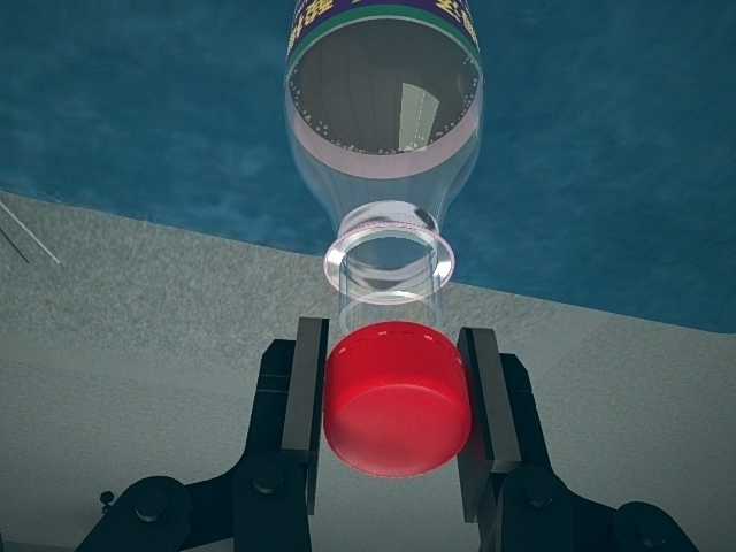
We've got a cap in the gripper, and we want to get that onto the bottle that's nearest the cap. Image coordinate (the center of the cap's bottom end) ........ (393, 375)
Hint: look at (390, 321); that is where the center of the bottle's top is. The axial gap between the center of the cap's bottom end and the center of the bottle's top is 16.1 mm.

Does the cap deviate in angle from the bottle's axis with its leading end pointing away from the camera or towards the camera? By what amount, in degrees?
18° away

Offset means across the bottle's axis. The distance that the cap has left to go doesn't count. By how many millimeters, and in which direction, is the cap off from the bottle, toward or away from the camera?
3.1 mm toward the camera

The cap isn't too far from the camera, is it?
No, it isn't.

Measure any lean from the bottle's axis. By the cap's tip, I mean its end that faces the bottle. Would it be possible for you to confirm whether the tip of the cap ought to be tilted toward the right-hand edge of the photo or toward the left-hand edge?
It ought to be tilted toward the right-hand edge.

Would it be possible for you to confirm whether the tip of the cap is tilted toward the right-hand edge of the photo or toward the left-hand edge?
It is tilted toward the left-hand edge.
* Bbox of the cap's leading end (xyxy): [324, 320, 463, 423]
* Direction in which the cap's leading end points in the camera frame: [-0.02, -0.57, 0.82]
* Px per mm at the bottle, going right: 4.2
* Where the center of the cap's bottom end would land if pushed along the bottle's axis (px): (392, 314)
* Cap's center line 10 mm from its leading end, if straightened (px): (395, 417)
